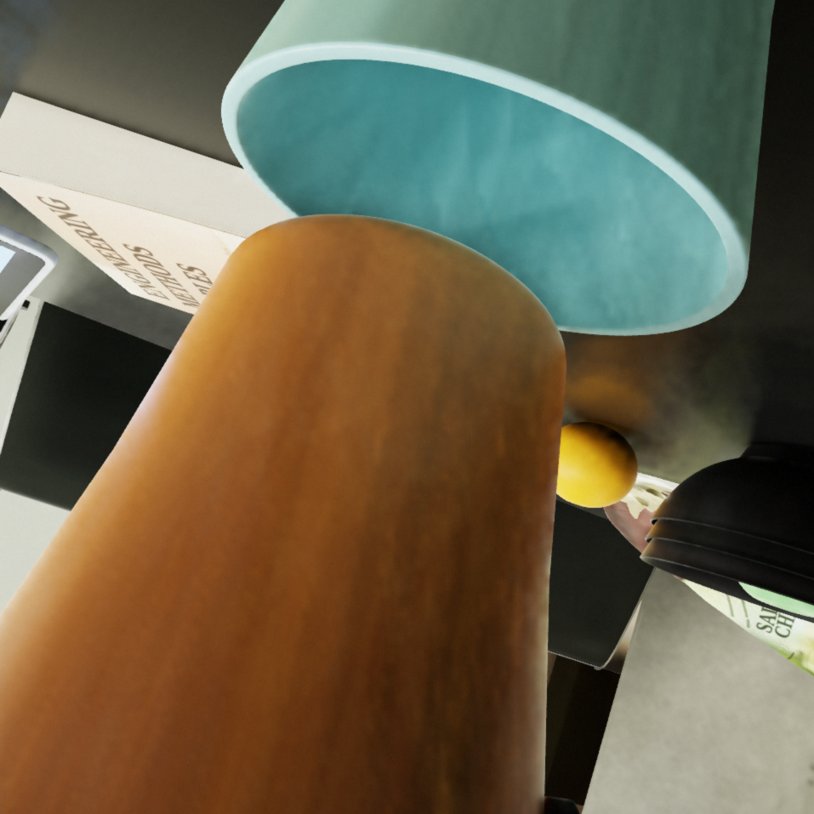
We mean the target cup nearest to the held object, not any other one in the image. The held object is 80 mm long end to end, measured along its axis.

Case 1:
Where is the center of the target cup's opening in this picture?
(472, 228)
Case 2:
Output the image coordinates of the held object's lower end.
(399, 316)
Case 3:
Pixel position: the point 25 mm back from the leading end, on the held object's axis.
(358, 445)
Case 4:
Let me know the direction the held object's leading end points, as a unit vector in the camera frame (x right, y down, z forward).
[0.24, -0.87, 0.44]
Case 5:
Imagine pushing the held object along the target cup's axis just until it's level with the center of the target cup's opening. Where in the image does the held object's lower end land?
(420, 258)
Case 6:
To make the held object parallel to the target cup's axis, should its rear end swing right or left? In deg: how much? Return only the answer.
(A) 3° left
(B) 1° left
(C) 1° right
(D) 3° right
A
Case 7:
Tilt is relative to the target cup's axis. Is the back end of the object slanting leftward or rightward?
It slants rightward.
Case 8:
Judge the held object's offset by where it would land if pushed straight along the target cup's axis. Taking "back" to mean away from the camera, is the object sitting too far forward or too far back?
too far back
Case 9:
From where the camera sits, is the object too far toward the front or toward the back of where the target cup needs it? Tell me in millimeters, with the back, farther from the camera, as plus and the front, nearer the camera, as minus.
+20.8 mm
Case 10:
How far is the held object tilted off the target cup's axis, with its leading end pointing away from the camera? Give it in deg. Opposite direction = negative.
+15
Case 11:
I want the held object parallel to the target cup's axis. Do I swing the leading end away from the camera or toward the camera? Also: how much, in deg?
15° toward
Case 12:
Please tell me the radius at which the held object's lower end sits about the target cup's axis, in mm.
21.7
